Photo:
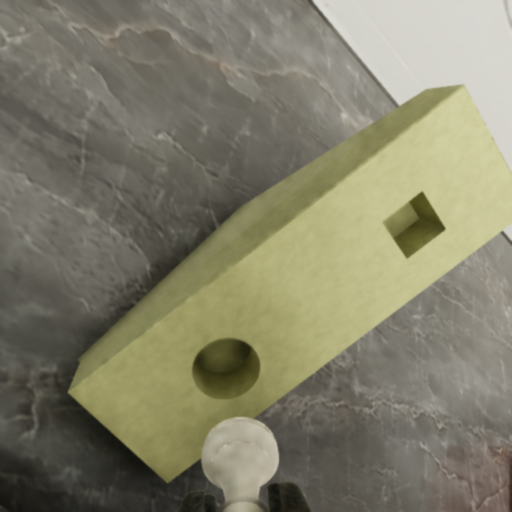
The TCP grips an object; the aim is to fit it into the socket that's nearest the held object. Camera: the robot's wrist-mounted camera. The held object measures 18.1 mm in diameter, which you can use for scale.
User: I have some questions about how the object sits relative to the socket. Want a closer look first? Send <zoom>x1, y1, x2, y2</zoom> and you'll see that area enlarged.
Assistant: <zoom>110, 232, 390, 512</zoom>
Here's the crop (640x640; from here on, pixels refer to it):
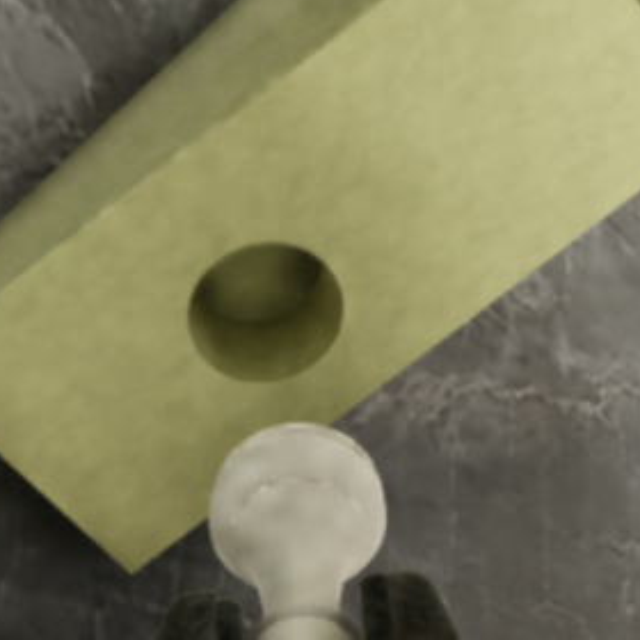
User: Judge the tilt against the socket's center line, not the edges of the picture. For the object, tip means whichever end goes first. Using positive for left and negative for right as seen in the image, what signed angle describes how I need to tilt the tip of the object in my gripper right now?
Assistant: 5°
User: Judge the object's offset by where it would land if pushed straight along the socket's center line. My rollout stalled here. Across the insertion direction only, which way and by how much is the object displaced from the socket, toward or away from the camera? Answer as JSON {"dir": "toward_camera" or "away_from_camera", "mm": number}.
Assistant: {"dir": "away_from_camera", "mm": 2.0}
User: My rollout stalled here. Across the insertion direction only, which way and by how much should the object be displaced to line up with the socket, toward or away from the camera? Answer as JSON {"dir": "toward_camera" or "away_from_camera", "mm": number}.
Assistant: {"dir": "toward_camera", "mm": 2.0}
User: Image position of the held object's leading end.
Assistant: (296, 491)
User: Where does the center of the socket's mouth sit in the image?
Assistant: (266, 314)
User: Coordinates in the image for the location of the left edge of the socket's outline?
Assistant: (188, 330)
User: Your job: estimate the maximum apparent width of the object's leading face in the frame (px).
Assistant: 168 px
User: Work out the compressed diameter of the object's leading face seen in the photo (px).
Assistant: 142 px
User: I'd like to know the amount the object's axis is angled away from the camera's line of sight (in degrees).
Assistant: 38 degrees
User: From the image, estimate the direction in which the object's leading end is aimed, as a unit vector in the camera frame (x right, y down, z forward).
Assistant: [-0.06, -0.28, 0.96]
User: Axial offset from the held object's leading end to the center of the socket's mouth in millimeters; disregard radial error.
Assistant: 34.0 mm
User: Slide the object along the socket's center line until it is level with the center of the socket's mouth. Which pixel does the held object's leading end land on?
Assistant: (267, 327)
